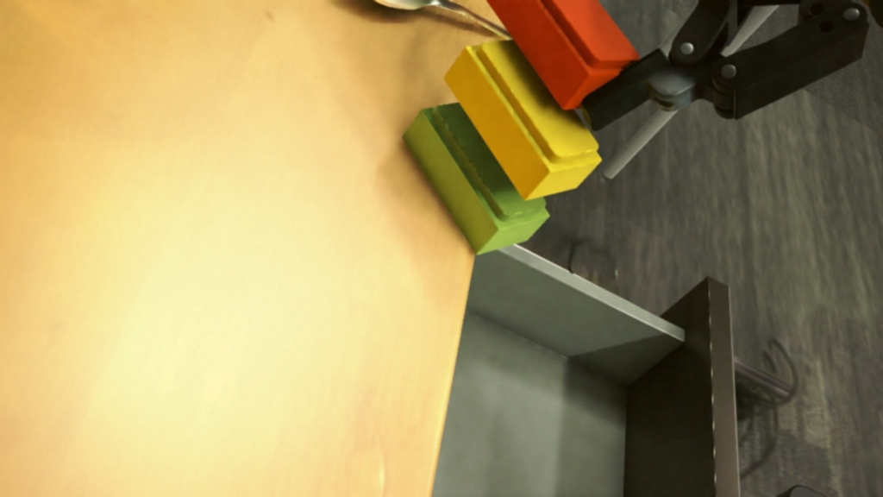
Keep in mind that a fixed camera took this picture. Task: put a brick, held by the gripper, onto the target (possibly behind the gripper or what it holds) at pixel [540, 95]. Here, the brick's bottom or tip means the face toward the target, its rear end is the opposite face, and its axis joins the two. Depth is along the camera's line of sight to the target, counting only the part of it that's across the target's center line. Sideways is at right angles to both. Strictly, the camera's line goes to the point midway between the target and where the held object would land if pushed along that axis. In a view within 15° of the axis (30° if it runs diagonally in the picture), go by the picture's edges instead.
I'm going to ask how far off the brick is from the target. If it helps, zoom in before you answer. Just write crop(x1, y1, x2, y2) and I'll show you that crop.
crop(410, 0, 670, 260)
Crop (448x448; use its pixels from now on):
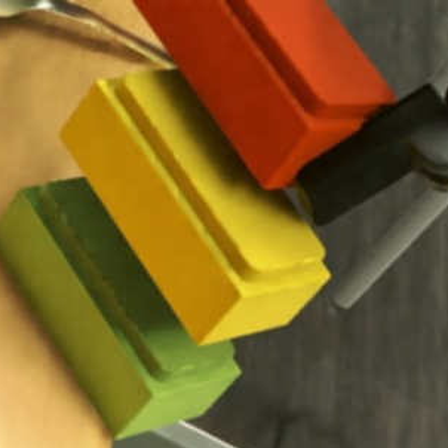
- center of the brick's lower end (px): (240, 88)
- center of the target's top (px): (224, 164)
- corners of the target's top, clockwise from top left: (118, 72), (197, 64), (332, 256), (255, 272)
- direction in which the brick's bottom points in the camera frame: [-0.45, 0.61, 0.66]
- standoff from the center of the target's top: 5.9 mm
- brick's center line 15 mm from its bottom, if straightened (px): (275, 43)
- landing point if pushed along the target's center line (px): (226, 105)
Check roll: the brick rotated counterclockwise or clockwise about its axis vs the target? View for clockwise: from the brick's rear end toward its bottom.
clockwise
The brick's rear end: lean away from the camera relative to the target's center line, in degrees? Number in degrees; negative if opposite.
2
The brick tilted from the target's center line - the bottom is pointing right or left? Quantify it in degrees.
right, 3°
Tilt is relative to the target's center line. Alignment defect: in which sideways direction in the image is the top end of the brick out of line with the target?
Left
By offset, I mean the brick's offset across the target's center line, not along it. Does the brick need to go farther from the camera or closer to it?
Closer to the camera, by 19.8 mm.
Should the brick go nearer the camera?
Yes
